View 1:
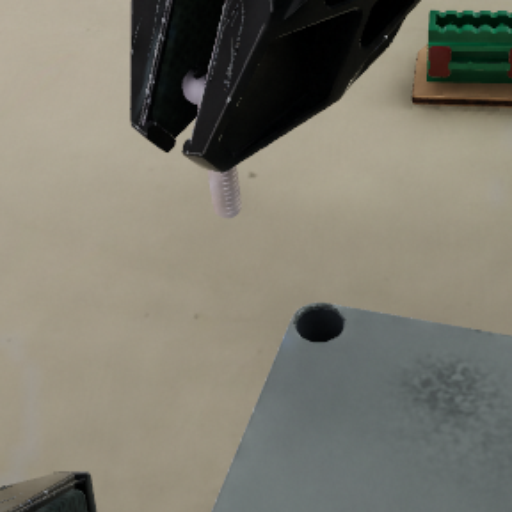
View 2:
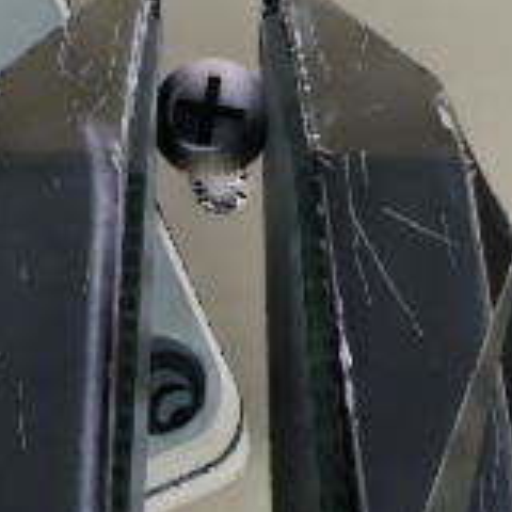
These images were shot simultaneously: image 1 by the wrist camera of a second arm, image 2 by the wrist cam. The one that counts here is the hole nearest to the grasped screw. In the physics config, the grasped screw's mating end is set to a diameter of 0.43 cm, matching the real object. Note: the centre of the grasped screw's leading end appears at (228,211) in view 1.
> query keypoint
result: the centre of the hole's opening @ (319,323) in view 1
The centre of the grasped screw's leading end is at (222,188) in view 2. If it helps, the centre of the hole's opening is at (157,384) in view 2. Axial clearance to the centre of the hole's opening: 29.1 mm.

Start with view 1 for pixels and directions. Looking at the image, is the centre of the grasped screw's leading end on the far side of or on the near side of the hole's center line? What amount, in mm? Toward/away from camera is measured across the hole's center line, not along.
3 mm to the near side

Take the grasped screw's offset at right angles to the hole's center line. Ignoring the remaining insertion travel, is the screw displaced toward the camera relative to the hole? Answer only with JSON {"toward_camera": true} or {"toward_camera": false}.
{"toward_camera": true}

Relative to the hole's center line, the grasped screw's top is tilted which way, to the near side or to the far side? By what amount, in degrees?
1 degree to the far side

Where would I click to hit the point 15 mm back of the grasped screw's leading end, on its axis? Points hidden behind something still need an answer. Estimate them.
(216,127)

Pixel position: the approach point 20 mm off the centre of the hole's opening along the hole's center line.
(313,236)

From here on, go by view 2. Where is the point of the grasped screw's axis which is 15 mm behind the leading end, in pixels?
(214,142)

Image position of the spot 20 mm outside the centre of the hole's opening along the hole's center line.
(136,356)

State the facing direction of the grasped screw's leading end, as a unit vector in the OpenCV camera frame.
[0.05, 0.24, 0.97]

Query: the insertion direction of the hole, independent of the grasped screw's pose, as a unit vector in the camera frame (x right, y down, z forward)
[0.06, 0.25, 0.97]

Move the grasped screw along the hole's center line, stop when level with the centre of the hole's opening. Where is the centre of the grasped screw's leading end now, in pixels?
(237,257)

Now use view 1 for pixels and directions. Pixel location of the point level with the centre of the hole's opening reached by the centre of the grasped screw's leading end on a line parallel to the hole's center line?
(247,342)

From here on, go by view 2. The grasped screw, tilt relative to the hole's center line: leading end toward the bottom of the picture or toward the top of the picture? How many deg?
1 degree up
